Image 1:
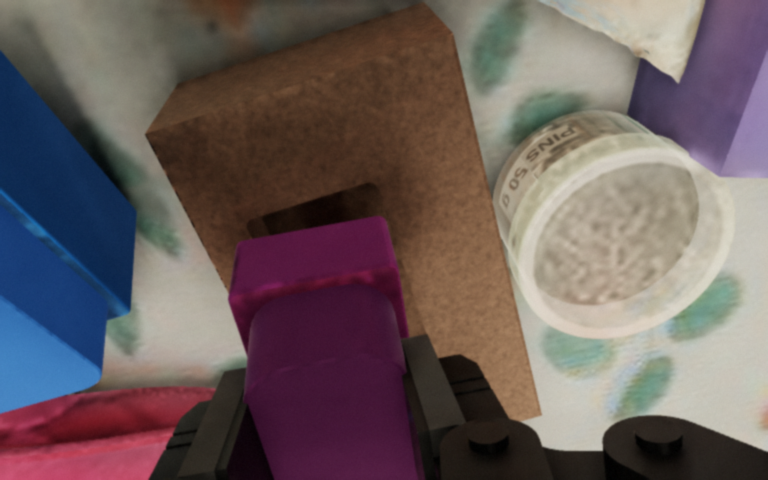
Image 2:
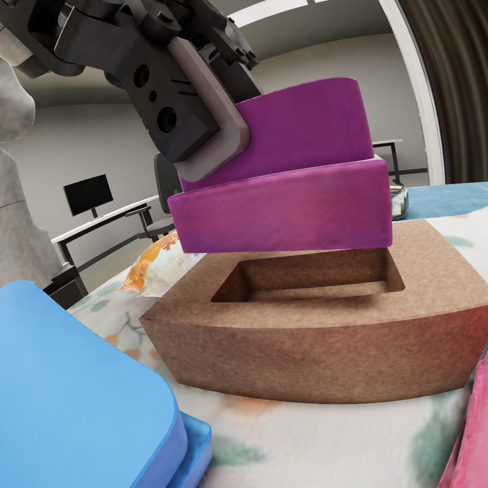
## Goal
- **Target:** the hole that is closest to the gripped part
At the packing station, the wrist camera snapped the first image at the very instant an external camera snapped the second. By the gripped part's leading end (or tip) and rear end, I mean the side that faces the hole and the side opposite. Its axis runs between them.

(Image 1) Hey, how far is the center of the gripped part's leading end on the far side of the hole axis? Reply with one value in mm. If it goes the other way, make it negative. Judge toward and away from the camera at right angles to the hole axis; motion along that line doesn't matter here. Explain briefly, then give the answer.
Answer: Image 1: leading end at x=337, y=343, hole at x=351, y=305
Image 2: leading end at x=286, y=231, hole at x=306, y=273
Let g be the gap along the axis, d the offset away from image 1's camera, and s the offset to the right in image 1
s ≈ -4.1 mm
In image 1 it looks 8.3 mm out along the axis: 0.58 g + 0.81 d + 0.02 s = 8.3
In image 2 it looks 14.1 mm out along the axis: 0.88 g - 0.21 d + 0.44 s = 14.1
Solving: g = 17.5 mm, d = -2.2 mm
Final answer: -2.2
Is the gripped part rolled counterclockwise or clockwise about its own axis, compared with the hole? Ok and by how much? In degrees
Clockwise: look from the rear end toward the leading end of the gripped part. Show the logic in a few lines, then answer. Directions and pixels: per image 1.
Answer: Across its leading end, its midline runs from x=270, y=356 to x=404, y=330
Matched to the hole, that would run from x=273, y=363 to x=402, y=323
So it's rolled about 8° clockwise
Final answer: clockwise, 8°
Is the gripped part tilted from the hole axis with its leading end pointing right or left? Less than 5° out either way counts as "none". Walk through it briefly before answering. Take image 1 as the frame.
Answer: Leading end at x=337, y=343
30 mm back along its center line: x=346, y=445
If it were straight, that would be at x=343, y=444
The difference has a component of 3.1 px right
At about 5.28 px/mm, that's 3.1 / 5.28 = 0.6 mm
Its rear end leans asin(0.6 / 30) = 1° that way, so its leading end points left
Final answer: none
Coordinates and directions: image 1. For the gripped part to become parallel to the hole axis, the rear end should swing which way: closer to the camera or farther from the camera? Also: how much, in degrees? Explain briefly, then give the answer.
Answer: If it were straight, the gripped part would be seen about 39° from end-on
It's seen about 40° from end-on
Its rear end leans 40 - 39 = 1° farther from the camera, so its leading end points closer to the camera
Final answer: closer, 1°
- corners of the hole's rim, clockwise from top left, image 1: x=243, y=221, x=374, y=180, x=440, y=375, x=332, y=407
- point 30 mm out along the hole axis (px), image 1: x=359, y=386
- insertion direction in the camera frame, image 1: [-0.10, -0.49, 0.86]
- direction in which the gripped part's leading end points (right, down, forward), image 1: [-0.12, -0.51, 0.85]
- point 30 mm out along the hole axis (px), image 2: x=289, y=189
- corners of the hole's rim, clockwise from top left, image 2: x=239, y=260, x=385, y=244, x=406, y=290, x=208, y=302
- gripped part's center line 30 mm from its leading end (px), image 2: x=265, y=136
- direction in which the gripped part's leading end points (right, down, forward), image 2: [0.23, 0.92, 0.32]
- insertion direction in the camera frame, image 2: [0.26, 0.91, 0.32]
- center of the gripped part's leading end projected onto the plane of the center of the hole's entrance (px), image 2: x=295, y=278
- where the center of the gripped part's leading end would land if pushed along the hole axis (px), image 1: x=334, y=299
